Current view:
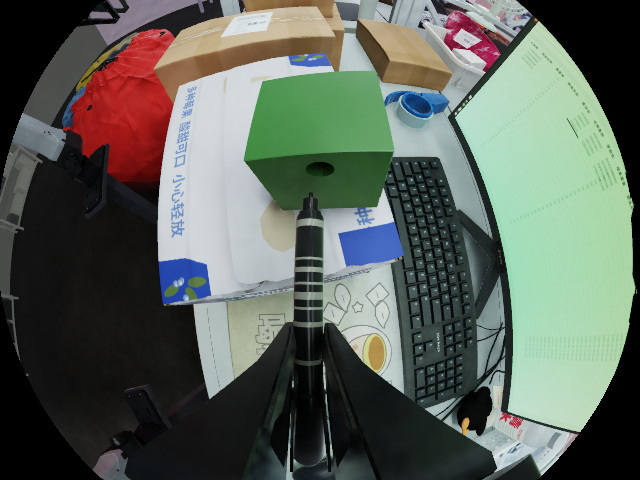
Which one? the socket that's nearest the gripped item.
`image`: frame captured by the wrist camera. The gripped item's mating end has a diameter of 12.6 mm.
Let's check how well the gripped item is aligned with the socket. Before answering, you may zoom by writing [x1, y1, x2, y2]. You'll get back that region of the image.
[210, 150, 370, 310]
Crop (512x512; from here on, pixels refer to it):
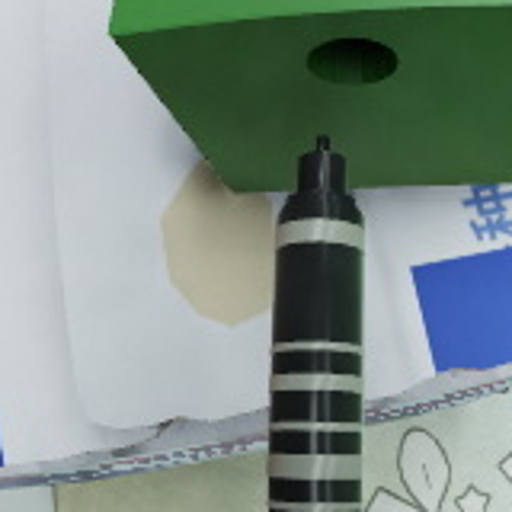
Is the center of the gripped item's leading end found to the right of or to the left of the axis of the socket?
Left
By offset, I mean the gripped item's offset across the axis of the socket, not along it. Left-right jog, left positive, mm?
-4.1 mm
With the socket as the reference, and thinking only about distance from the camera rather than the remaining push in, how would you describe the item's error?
Further from the camera than the target
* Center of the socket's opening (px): [352, 62]
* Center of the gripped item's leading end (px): [322, 134]
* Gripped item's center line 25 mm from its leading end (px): [318, 304]
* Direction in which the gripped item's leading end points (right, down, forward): [0.01, -0.97, 0.23]
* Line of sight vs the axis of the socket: 59°
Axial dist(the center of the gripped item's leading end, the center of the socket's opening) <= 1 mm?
No
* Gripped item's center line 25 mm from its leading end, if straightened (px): [319, 304]
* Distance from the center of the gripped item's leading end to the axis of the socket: 6.3 mm
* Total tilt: 0°
